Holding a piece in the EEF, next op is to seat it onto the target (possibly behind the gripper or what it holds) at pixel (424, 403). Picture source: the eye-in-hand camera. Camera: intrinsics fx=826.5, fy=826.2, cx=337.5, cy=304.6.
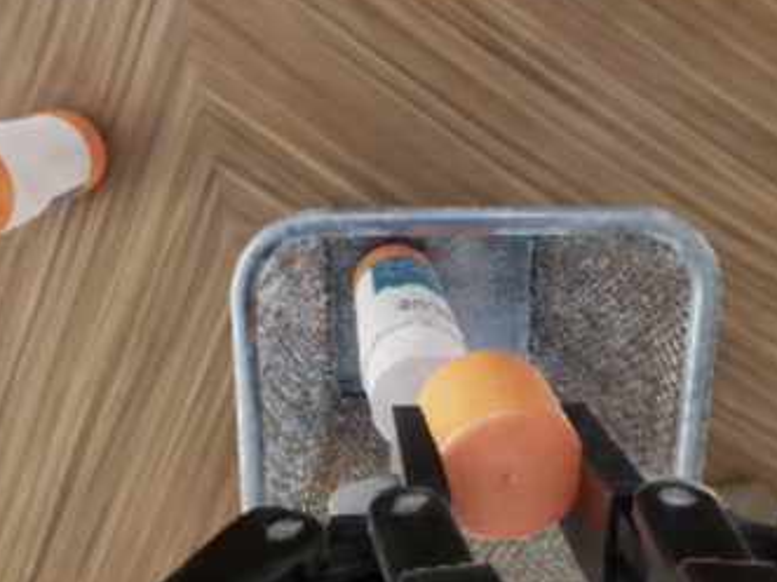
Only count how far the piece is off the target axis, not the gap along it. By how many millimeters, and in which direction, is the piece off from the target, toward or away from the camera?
1.0 mm toward the camera
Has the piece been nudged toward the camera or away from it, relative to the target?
Toward it
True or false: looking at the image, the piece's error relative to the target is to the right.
True
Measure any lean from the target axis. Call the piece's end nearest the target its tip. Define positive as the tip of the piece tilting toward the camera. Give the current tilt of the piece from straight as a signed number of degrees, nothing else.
4.2
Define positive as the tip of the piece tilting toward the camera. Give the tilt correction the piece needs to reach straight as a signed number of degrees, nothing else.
-4.2
